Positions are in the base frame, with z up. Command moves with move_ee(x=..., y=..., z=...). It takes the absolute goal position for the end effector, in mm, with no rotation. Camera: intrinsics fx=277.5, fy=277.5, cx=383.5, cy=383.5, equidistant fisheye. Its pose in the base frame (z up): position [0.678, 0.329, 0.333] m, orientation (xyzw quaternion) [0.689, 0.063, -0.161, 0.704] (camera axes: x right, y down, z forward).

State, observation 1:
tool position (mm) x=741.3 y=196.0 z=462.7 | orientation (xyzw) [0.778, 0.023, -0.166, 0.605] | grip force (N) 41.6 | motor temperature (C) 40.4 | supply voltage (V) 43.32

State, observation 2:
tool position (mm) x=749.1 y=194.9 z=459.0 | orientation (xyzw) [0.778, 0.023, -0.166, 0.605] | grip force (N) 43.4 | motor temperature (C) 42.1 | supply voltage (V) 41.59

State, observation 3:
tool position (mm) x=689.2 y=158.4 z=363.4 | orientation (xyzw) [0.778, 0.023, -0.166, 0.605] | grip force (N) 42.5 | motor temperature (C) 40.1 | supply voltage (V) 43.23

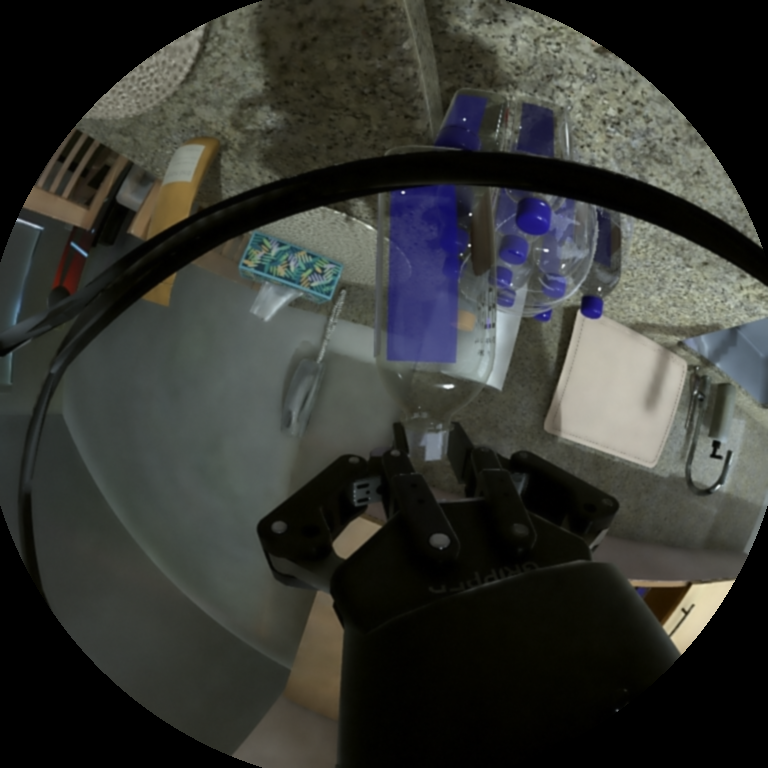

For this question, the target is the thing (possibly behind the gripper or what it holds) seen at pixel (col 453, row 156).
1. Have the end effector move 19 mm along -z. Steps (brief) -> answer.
Now at x=689.2 y=158.4 z=363.4
Move by x=0.0 y=0.0 z=-19.0
x: 689.2 + 0.0 = 689.2
y: 158.4 + 0.0 = 158.4
z: 363.4 - 19.0 = 344.4
Answer: move_ee(x=689.2, y=158.4, z=344.4)
